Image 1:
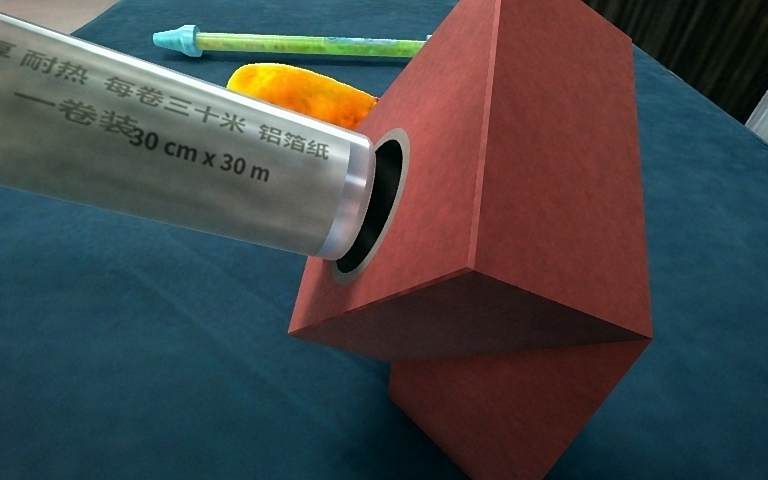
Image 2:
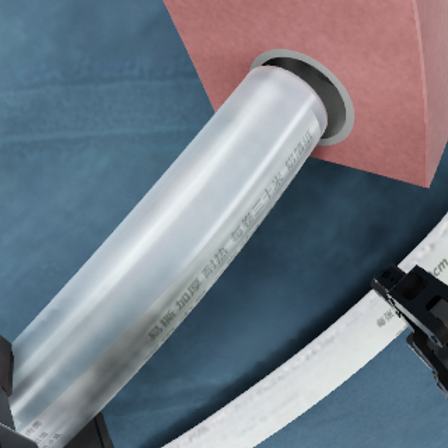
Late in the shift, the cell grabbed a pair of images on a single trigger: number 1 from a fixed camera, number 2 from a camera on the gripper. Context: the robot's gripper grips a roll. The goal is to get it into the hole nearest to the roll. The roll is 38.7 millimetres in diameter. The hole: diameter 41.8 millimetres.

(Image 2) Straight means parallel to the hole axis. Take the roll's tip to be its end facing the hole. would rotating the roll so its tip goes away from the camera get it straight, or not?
yes

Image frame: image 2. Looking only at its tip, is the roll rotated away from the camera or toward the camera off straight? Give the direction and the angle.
Toward the camera, 6°

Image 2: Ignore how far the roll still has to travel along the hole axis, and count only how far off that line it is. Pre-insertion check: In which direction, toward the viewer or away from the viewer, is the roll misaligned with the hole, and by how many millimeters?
Away from the viewer, 0.7 mm

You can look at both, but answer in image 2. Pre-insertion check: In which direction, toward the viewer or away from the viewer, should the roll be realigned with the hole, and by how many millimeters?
Toward the viewer, 0.7 mm

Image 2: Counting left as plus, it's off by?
3.8 mm
